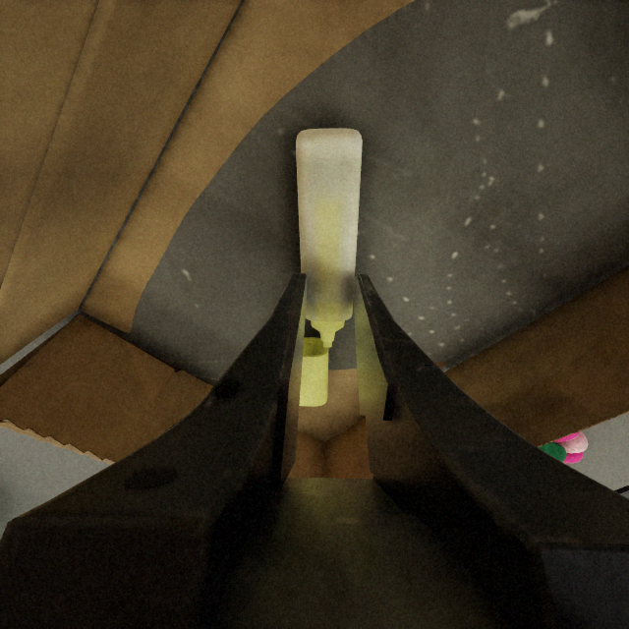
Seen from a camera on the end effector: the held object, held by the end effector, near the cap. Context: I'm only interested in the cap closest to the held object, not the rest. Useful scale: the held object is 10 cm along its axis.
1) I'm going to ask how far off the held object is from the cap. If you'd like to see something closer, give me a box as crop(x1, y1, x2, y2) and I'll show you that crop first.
crop(250, 260, 380, 390)
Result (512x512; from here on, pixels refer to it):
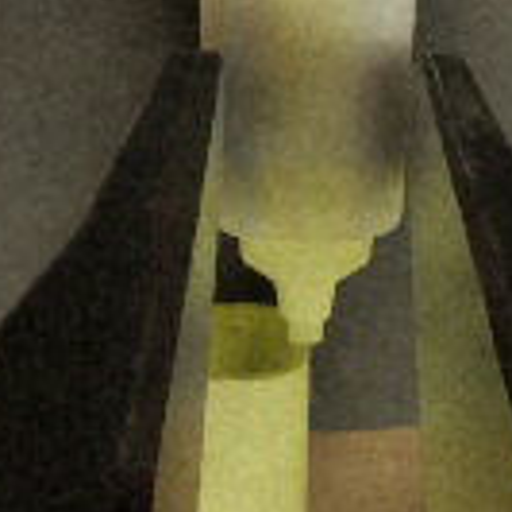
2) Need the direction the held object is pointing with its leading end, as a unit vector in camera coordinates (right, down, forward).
[0.02, 0.79, 0.61]
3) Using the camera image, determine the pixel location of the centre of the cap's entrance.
x=223, y=340
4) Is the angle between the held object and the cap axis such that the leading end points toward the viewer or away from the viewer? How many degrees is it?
away, 1.3°
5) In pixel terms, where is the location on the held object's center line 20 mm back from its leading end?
x=305, y=221
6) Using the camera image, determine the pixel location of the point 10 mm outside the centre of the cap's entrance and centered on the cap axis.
x=220, y=283
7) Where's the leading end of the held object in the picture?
x=304, y=339
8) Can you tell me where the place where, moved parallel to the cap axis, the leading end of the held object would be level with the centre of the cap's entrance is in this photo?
x=304, y=350
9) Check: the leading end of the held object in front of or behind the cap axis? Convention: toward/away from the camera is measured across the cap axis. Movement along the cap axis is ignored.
in front
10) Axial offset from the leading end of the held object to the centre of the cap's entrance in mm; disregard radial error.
1.8 mm
